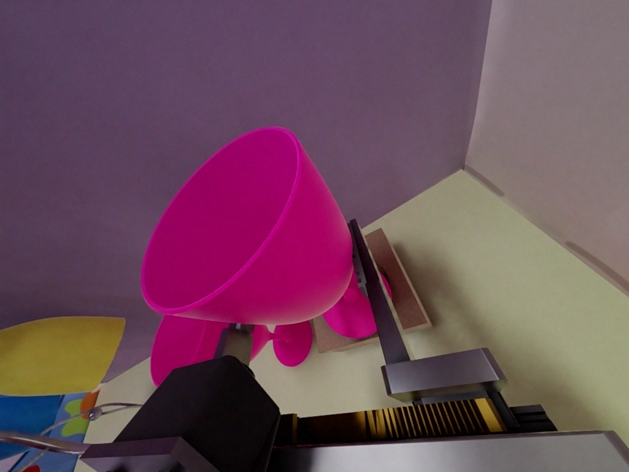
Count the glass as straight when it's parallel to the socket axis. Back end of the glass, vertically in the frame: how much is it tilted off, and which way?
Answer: 4°, up
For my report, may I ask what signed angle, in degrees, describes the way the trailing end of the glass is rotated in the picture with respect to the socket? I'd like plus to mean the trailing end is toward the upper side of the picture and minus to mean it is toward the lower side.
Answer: +4°
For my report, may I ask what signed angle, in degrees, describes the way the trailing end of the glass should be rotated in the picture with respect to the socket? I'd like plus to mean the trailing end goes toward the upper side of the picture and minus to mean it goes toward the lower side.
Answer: -4°
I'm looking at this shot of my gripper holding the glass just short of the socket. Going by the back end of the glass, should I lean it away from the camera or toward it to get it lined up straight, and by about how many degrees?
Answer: Away from the camera, 2°
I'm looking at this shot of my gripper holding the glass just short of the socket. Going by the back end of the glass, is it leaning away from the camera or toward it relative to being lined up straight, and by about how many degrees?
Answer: Toward the camera, 2°
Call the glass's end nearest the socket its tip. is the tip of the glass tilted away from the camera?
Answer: yes
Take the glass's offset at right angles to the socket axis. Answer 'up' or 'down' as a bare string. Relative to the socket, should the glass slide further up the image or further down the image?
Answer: up
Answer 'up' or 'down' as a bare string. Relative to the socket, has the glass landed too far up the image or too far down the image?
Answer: down
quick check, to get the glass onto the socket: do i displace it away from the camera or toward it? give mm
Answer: away from the camera, 8.6 mm
